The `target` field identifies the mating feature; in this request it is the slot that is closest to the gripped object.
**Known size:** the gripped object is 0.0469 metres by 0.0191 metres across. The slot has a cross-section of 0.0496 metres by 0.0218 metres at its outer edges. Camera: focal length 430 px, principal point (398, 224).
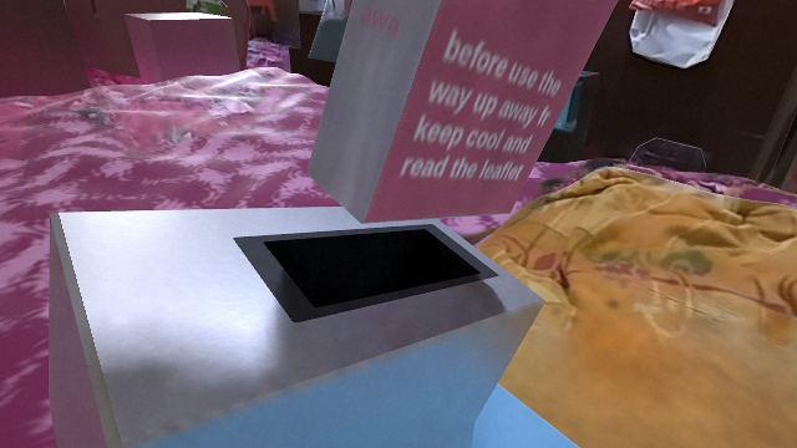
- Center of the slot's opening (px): (383, 259)
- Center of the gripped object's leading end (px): (419, 196)
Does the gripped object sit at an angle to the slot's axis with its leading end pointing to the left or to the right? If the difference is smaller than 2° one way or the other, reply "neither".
neither
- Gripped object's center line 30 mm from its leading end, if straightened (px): (473, 57)
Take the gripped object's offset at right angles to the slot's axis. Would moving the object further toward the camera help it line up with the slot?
Yes
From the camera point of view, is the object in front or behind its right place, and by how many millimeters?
Behind, 2 mm
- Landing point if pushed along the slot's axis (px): (394, 260)
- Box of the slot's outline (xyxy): [262, 228, 481, 308]
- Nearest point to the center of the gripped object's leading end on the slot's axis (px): (407, 194)
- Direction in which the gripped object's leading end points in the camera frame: [-0.33, 0.85, 0.40]
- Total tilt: 0.6°
